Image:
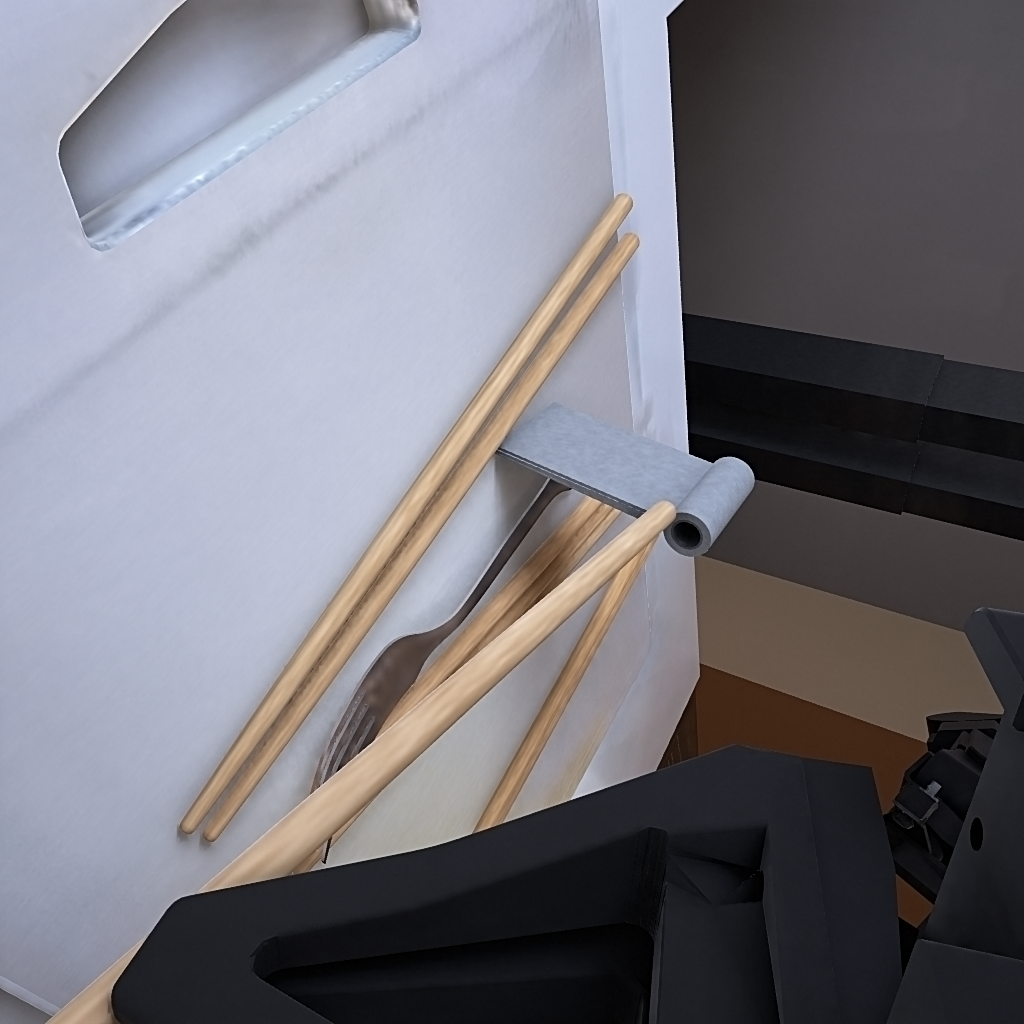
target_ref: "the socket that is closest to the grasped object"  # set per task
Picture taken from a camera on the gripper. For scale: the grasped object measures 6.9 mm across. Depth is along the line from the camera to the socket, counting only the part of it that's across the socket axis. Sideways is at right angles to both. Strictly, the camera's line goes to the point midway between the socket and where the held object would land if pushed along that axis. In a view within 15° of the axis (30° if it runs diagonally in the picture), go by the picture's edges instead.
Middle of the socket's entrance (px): [686, 534]
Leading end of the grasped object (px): [666, 510]
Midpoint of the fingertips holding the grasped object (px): [145, 972]
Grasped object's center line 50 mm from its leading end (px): [593, 574]
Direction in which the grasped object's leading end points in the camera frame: [0.49, -0.31, 0.81]
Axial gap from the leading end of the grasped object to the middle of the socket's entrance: 0.001 m
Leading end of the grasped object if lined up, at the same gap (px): [685, 536]
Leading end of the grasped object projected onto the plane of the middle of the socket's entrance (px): [667, 509]
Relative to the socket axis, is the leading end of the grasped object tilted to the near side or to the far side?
Far side
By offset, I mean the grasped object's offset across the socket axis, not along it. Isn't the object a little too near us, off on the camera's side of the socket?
Yes
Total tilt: 9.7 degrees
